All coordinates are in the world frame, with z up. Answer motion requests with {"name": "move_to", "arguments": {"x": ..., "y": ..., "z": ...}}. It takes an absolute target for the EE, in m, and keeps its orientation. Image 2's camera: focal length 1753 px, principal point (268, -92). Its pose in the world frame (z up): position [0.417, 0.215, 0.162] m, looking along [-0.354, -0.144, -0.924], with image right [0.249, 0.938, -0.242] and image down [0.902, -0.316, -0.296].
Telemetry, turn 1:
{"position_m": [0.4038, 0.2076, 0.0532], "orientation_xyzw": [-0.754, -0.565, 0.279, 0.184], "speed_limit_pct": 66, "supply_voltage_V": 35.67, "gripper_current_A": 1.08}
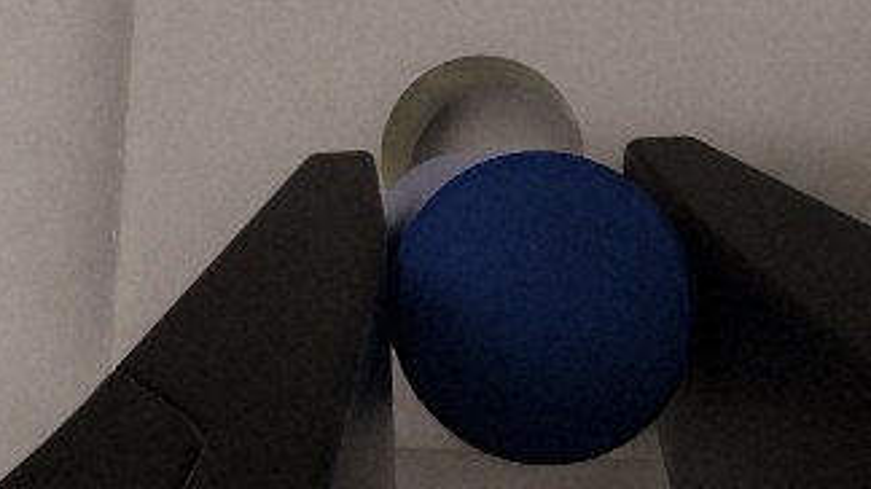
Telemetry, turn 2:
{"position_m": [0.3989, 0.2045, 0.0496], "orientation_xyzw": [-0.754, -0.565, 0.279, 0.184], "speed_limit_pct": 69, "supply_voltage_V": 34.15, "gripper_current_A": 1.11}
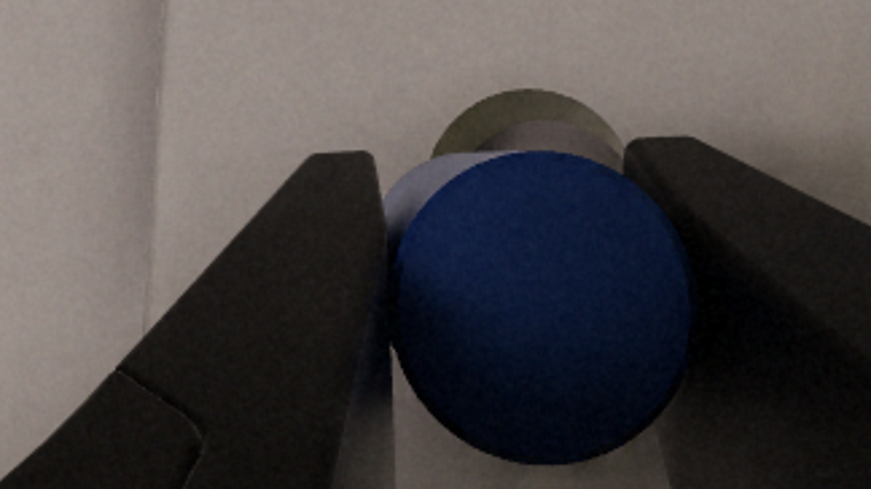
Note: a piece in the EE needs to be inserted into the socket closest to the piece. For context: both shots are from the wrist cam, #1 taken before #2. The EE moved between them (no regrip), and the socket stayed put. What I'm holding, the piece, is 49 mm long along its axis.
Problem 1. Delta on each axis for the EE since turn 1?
[-0.0049, -0.0031, -0.0036]
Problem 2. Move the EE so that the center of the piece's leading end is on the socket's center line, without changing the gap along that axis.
{"name": "move_to", "arguments": {"x": 0.3952, "y": 0.2104, "z": 0.0496}}
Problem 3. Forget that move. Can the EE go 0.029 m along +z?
{"name": "move_to", "arguments": {"x": 0.3989, "y": 0.2045, "z": 0.0786}}
